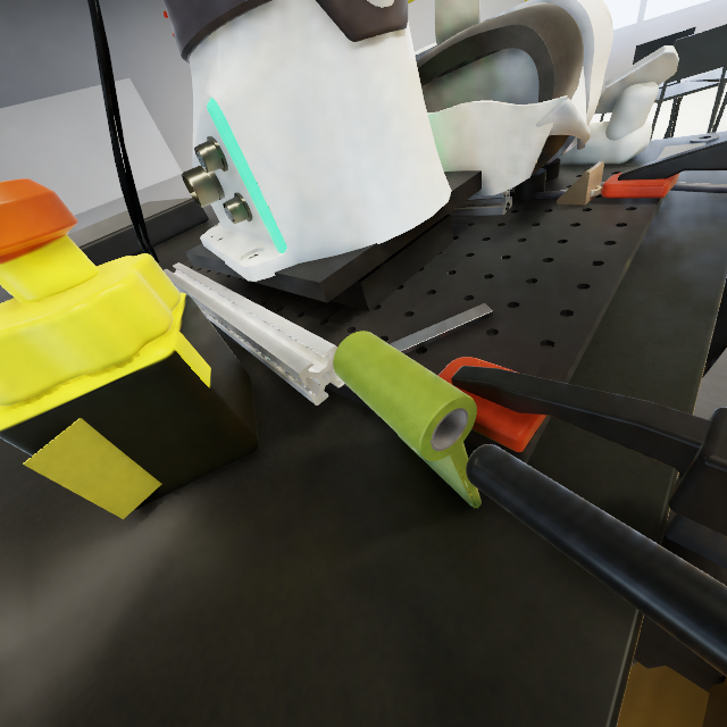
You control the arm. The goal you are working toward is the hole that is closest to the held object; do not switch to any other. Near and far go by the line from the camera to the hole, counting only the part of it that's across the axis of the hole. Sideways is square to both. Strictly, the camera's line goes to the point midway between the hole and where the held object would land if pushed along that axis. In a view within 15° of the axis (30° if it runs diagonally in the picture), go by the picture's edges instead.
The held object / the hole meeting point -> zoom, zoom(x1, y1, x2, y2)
zoom(390, 350, 650, 610)
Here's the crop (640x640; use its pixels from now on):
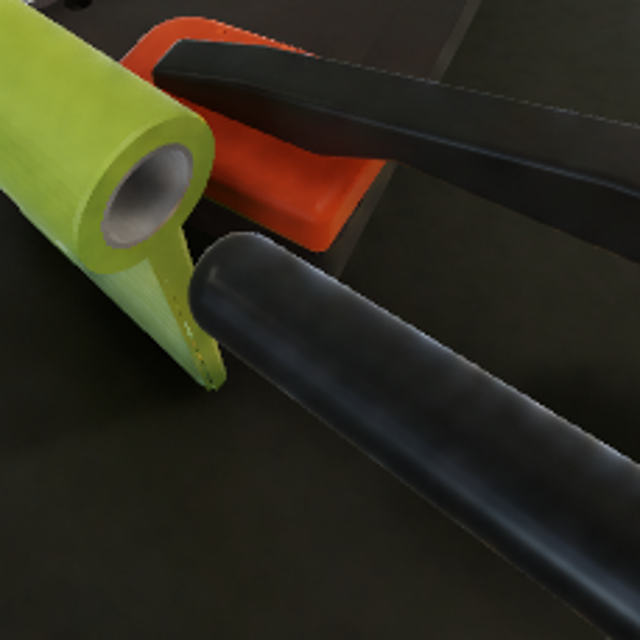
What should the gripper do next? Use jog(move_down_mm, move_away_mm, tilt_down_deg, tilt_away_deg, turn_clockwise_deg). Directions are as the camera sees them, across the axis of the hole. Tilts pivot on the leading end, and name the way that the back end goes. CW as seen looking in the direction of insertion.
jog(-1.6, -1.4, 5, 1, 0)
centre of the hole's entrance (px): (148, 197)
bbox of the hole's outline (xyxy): [107, 150, 188, 243]
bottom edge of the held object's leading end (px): (181, 309)
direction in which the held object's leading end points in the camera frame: [-0.58, -0.35, 0.74]
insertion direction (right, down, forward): [-0.54, -0.43, 0.73]
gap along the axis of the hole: 8.3 mm
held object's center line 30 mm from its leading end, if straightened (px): (578, 567)
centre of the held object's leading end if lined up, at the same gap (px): (215, 249)
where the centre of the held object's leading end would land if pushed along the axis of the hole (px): (144, 213)
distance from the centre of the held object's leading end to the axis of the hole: 2.1 mm
